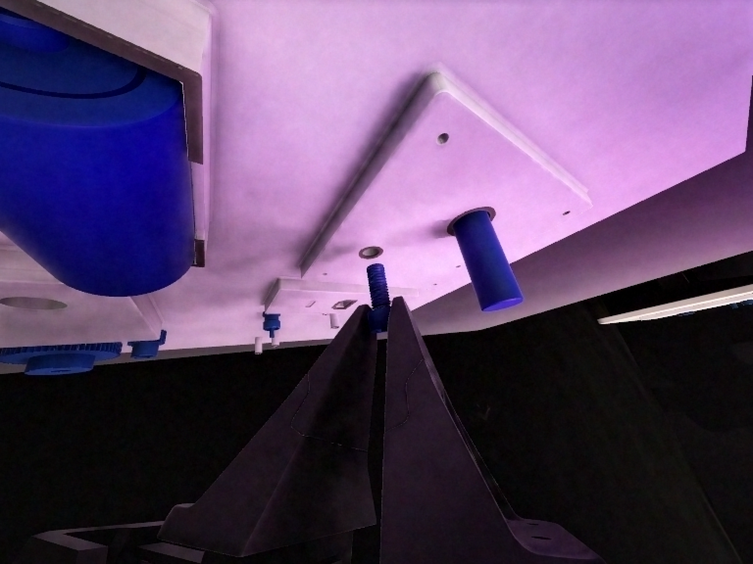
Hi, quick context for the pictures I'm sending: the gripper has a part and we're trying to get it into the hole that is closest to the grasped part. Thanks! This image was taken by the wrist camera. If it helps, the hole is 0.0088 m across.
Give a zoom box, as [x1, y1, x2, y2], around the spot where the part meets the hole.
[300, 200, 450, 350]
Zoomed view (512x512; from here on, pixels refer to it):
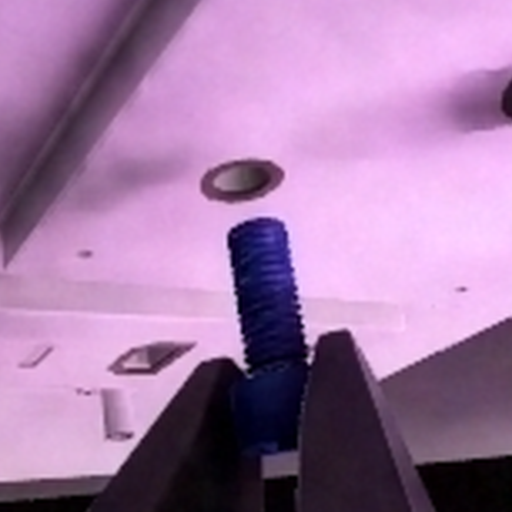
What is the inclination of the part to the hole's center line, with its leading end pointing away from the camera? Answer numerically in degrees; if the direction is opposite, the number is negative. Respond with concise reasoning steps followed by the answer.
If it were straight, the part would be seen about 65° from end-on
It's seen about 66° from end-on
Its tail end leans 66 - 65 = 1° away from the camera, so its leading end points toward the camera
Answer: -1
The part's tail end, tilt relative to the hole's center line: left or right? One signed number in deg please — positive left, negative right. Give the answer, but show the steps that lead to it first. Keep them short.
Leading end at [256, 230]
20 mm back along its center line: [281, 377]
If it were straight, that would be at [283, 376]
The difference has a component of 2.3 px left
At about 8.14 px/mm, that's 2.3 / 8.14 = 0.3 mm
Its tail end leans asin(0.3 / 20) = 1° that way, so its leading end points right
Answer: 1
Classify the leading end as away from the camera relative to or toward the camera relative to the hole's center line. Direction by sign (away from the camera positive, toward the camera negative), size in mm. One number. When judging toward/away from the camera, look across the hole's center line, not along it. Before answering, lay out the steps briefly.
Leading end at [256, 230], hole at [242, 181]
Gap along the axis ≈ 12.7 mm
Pushed straight in, it lands at [241, 148]
Its miss has a component of 33.0 px toward the camera
Scale that way ≈ 3.51 px/mm
Offset = 33.0 / 3.51 = 9.4 mm
Answer: -9.4
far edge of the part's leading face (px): [258, 242]
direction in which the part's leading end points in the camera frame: [-0.16, -0.93, 0.34]
